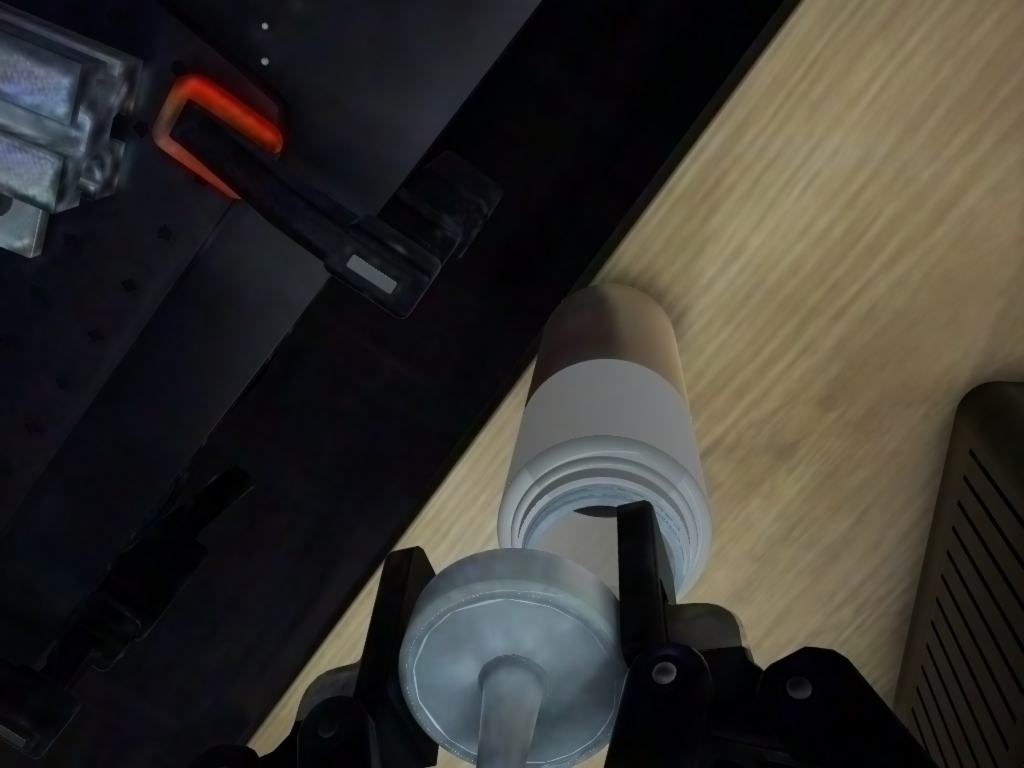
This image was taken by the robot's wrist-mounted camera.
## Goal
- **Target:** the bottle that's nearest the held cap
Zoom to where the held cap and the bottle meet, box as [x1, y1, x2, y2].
[270, 258, 780, 768]
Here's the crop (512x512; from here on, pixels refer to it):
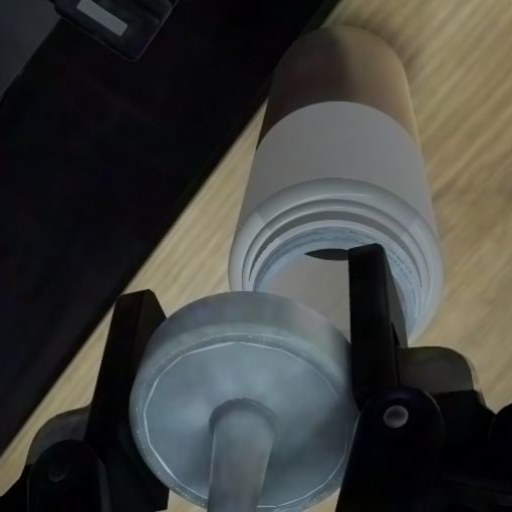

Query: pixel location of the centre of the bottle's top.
[334, 312]

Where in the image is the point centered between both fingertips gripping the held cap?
[260, 295]

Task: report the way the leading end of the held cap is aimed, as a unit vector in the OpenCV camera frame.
[0.11, -0.36, 0.93]

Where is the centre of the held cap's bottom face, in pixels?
[251, 388]

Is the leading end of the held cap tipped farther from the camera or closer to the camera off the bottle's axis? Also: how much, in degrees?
0°

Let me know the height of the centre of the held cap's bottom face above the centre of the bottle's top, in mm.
34.4

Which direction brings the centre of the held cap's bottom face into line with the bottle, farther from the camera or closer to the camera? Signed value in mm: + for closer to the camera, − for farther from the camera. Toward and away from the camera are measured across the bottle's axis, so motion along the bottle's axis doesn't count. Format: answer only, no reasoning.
-4.4

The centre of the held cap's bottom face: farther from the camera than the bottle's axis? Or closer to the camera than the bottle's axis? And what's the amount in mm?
4.4 mm closer

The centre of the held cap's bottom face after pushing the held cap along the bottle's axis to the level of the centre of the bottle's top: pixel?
[267, 287]

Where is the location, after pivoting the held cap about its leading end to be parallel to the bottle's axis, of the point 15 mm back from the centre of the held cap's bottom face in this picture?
[242, 446]

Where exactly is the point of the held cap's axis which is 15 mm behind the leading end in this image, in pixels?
[241, 446]
